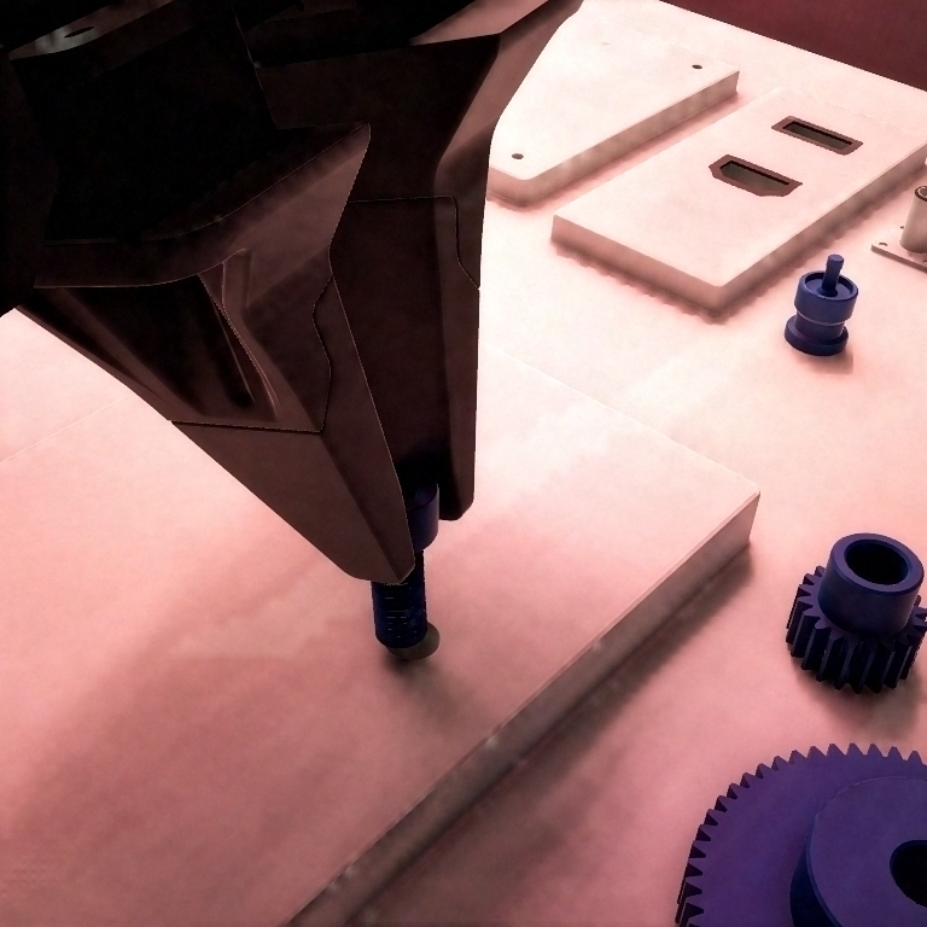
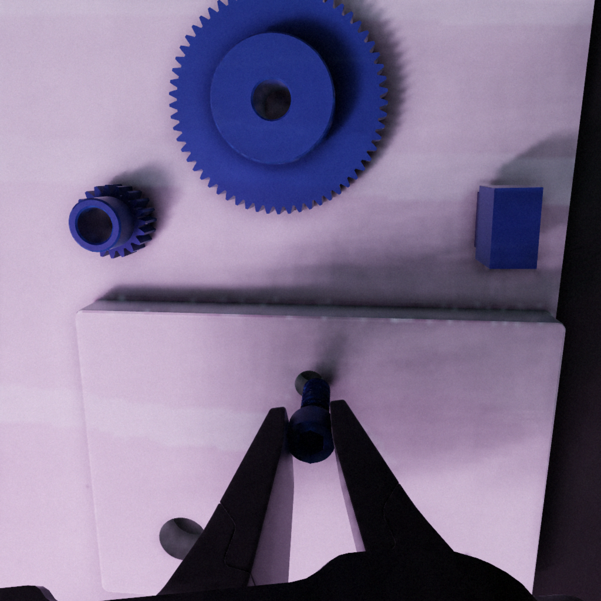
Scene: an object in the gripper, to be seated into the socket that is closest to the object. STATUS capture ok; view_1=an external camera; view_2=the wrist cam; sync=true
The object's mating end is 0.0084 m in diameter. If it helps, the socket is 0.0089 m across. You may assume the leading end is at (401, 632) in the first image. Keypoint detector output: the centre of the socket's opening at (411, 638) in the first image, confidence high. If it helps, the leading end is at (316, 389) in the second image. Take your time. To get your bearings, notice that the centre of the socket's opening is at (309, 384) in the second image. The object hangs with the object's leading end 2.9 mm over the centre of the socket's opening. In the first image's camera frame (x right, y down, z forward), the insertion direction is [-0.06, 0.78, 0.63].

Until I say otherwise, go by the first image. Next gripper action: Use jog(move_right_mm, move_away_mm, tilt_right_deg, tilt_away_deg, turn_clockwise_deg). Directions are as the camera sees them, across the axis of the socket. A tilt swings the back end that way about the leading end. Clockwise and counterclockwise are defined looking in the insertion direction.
jog(1.7, 1.7, 4, -3, 0)
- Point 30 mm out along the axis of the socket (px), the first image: (420, 495)
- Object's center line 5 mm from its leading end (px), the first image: (400, 608)
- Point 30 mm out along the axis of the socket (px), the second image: (301, 429)
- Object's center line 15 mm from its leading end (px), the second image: (313, 414)
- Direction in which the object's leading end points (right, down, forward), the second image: [0.08, -0.32, 0.94]
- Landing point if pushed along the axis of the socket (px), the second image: (317, 385)
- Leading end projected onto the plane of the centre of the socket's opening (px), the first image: (400, 645)
